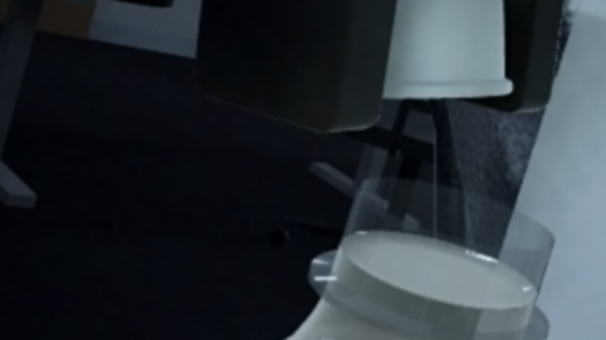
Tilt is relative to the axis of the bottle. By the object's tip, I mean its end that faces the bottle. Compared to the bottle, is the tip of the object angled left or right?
Right.

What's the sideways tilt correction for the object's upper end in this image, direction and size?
Right, 16.5°

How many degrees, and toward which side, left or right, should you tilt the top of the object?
16.5 degrees, right

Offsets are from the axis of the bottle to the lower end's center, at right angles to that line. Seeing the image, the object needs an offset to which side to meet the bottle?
The right

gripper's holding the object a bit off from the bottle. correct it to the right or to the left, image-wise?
to the right

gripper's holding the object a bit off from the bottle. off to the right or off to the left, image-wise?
to the left

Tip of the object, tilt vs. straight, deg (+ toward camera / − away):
4.9°

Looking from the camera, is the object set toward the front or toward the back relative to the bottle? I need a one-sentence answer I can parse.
It is set toward the front.

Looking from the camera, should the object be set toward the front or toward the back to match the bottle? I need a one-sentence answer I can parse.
It should be set toward the back.

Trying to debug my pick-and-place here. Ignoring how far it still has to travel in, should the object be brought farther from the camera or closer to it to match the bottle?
Farther
